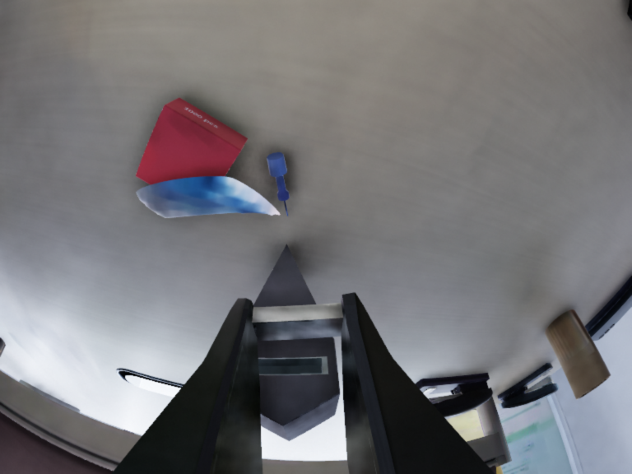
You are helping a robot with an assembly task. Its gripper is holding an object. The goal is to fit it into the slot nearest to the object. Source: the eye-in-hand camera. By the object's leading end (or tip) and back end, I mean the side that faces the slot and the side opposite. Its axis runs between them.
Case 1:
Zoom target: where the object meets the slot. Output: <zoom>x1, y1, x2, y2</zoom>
<zoom>210, 220, 430, 440</zoom>
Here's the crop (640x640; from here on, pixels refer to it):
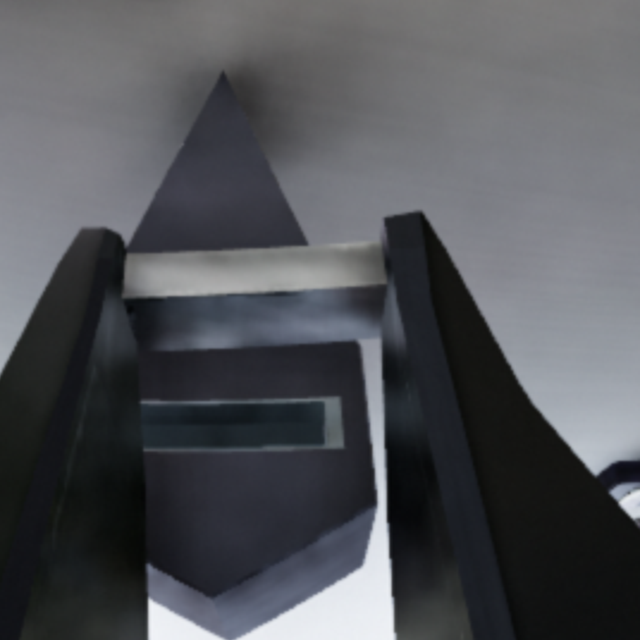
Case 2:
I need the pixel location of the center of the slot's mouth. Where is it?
(212, 425)
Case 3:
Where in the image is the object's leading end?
(264, 325)
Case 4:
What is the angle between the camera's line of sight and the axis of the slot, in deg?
27
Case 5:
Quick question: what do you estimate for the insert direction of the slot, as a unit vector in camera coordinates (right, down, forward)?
[-0.01, 0.79, 0.61]
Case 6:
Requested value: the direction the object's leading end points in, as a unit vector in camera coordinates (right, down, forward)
[-0.01, 0.79, 0.62]
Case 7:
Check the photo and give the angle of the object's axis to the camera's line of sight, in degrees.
33
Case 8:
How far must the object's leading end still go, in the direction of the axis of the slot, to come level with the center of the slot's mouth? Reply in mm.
21.4 mm
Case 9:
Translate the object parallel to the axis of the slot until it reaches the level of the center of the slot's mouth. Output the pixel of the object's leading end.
(269, 406)
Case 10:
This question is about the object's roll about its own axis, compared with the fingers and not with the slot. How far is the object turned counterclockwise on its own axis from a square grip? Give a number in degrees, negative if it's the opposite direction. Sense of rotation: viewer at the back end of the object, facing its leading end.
3
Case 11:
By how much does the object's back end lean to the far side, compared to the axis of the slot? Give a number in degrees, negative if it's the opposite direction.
0
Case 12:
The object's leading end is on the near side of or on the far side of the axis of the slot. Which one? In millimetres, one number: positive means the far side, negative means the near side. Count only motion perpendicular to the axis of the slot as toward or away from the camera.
2.1
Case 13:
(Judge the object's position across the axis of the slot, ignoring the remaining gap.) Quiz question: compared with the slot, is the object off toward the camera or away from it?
Away from it
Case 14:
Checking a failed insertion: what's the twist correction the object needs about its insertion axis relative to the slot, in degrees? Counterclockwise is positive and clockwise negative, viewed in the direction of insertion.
-2°
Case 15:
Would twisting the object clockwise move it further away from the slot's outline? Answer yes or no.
No
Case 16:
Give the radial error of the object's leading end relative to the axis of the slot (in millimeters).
8.4
